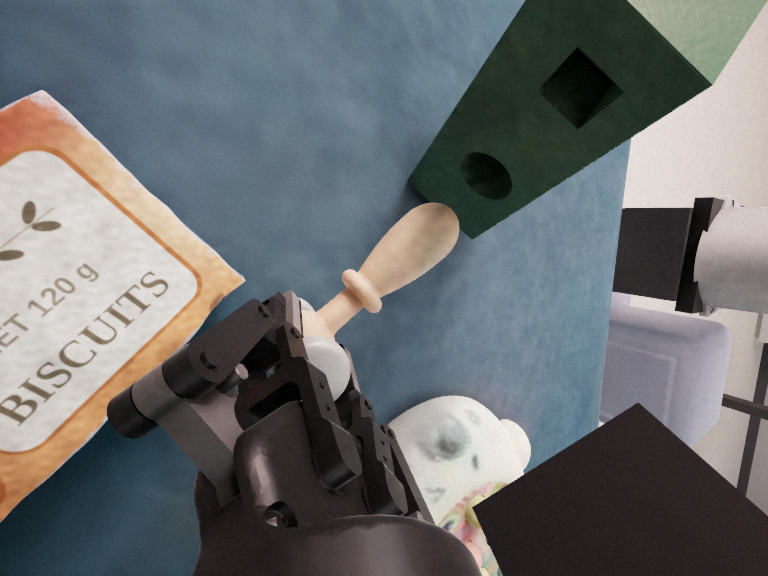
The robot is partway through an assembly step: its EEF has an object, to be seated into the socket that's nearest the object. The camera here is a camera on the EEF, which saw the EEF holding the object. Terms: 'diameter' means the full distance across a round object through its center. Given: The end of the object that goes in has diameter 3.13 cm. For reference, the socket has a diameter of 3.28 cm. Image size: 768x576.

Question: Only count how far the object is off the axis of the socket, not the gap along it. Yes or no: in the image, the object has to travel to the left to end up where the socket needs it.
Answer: No
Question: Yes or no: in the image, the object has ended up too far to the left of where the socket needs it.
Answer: Yes
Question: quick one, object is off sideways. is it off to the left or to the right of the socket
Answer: to the left
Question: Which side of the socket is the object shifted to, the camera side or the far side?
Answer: The far side, 4 mm.
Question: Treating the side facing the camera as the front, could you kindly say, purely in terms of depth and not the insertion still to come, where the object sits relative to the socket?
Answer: Behind it
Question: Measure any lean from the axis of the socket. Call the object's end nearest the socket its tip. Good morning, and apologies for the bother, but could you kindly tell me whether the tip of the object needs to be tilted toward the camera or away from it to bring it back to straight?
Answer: Away
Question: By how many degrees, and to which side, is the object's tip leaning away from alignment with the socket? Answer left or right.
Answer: 9 degrees, right
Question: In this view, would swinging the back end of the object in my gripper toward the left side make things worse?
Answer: Yes
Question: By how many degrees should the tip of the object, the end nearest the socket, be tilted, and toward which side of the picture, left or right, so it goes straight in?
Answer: 9° to the left
